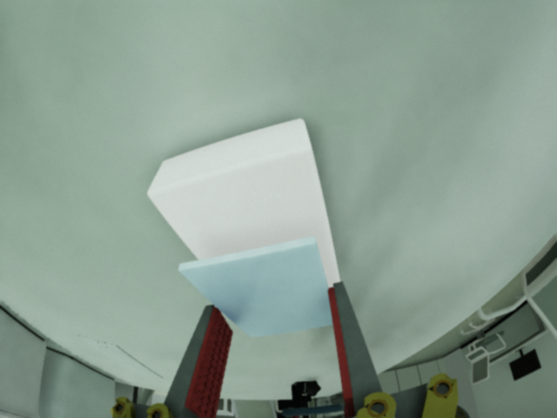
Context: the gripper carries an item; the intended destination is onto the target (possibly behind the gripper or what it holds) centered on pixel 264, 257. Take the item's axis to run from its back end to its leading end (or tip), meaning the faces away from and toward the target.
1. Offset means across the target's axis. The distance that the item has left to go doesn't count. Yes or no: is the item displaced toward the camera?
No
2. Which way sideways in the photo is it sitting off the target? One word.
right
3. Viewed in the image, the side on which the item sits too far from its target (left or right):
Right
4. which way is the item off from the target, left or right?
right
